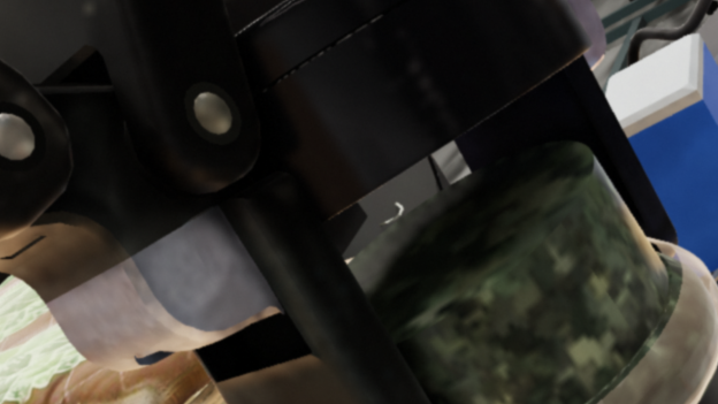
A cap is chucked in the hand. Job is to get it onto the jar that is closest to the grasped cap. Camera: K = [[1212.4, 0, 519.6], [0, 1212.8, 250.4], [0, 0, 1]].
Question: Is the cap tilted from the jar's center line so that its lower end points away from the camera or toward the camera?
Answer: Toward

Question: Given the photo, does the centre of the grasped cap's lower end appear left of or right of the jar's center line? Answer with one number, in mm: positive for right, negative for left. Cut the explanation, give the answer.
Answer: 2.8

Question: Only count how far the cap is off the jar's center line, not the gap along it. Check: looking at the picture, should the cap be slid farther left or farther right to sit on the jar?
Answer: Farther left

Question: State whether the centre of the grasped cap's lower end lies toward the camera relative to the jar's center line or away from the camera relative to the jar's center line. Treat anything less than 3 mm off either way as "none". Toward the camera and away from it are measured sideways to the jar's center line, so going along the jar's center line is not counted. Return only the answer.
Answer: none

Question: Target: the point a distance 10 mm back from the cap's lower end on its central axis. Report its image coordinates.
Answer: [363, 87]

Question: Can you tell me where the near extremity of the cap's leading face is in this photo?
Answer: [418, 163]

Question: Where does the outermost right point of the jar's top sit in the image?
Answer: [586, 144]

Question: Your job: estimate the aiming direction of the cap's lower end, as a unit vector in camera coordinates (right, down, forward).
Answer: [0.53, 0.84, 0.13]

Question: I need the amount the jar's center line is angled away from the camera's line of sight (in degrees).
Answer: 72.5

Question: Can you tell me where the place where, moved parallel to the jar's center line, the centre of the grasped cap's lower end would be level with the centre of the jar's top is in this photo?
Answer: [457, 227]

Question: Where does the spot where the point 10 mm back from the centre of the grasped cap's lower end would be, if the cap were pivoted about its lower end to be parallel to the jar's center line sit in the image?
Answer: [361, 90]
